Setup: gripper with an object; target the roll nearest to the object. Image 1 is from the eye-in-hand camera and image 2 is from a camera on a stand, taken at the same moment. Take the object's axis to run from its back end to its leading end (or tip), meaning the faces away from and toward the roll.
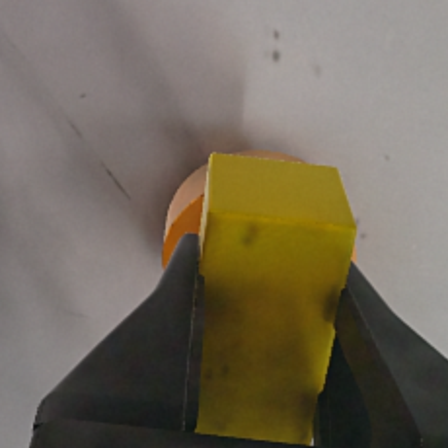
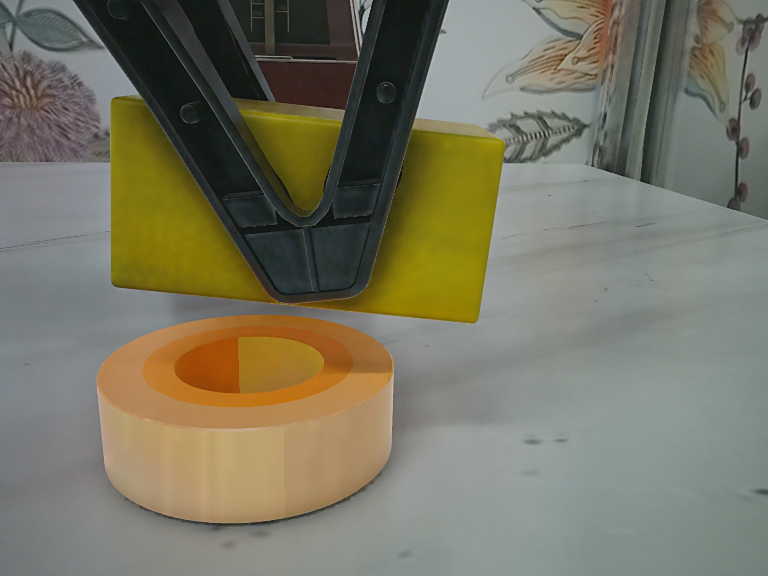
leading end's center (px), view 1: (256, 266)
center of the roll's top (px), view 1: (258, 263)
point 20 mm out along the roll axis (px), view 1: (260, 313)
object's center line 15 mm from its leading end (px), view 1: (259, 301)
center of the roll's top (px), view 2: (250, 360)
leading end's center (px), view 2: (305, 280)
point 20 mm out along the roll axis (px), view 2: (247, 251)
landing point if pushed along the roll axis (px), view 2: (305, 357)
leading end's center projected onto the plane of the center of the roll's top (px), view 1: (255, 232)
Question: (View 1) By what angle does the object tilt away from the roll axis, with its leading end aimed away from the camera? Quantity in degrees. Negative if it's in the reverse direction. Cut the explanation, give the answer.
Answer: 5
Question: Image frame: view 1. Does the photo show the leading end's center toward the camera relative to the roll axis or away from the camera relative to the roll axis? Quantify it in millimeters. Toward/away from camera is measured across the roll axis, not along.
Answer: toward, 10 mm
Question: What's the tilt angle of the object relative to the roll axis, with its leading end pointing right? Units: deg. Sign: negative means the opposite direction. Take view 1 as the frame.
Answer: -1
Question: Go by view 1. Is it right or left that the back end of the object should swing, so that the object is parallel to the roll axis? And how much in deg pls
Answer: left, 1 degree
